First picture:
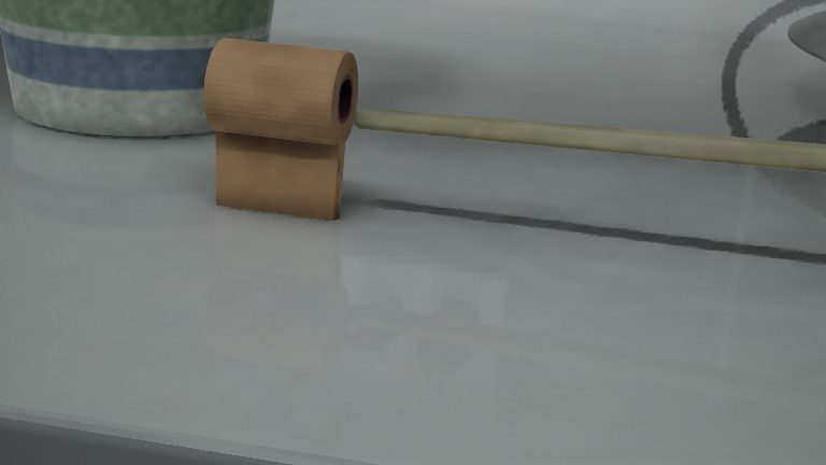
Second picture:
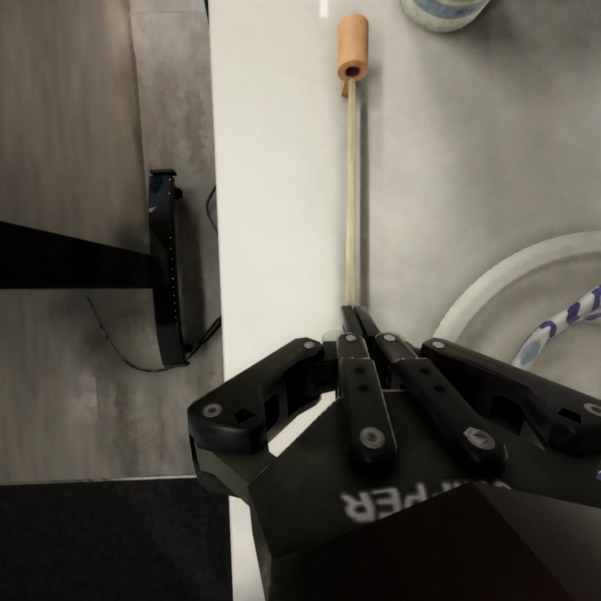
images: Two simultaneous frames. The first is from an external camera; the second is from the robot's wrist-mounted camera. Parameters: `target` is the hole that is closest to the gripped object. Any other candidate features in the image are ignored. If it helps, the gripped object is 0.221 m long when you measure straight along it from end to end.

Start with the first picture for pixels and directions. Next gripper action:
Shift the gripped object 3.2 mm up in the image and 1.3 mm towards the camera. Then slide it straight in.
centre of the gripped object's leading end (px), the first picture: (356, 118)
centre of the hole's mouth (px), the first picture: (345, 98)
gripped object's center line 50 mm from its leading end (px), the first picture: (634, 142)
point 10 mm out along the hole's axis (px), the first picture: (398, 105)
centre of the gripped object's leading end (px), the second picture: (352, 79)
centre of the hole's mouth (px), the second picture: (352, 71)
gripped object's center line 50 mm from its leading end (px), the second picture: (351, 166)
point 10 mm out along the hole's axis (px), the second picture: (352, 89)
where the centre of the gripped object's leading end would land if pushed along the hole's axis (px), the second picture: (352, 76)
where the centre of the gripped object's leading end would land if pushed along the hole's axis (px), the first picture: (345, 116)
